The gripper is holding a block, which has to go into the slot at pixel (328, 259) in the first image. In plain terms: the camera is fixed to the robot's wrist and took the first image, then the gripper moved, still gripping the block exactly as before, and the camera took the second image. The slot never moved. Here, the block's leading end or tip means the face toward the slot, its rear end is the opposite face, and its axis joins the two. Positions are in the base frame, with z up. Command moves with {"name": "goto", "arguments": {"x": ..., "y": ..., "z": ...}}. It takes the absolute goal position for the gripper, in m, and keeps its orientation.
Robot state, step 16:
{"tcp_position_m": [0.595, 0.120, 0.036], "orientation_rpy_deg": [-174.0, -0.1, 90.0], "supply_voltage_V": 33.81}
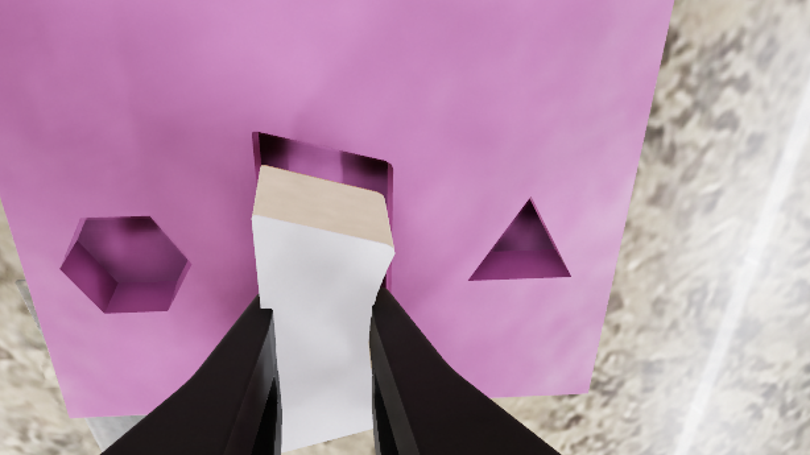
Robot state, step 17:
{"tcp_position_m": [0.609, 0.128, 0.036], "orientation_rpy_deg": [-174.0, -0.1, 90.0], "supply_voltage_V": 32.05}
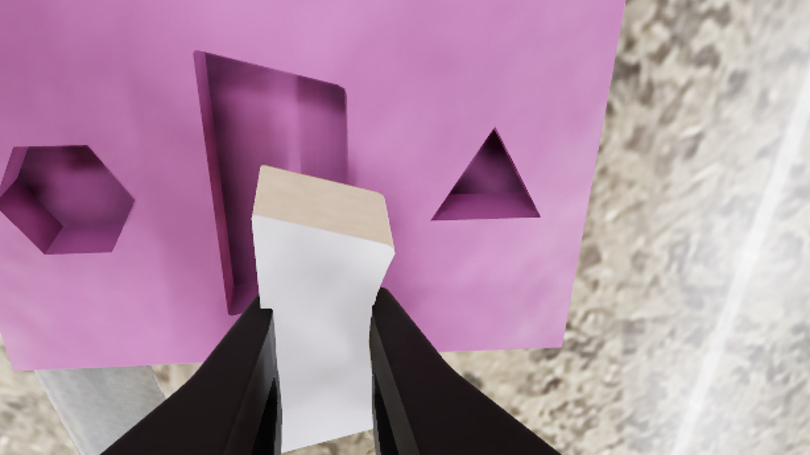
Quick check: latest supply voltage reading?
32.05 V
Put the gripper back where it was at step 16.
{"name": "goto", "arguments": {"x": 0.595, "y": 0.120, "z": 0.036}}
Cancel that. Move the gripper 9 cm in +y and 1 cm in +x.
{"name": "goto", "arguments": {"x": 0.619, "y": 0.218, "z": 0.036}}
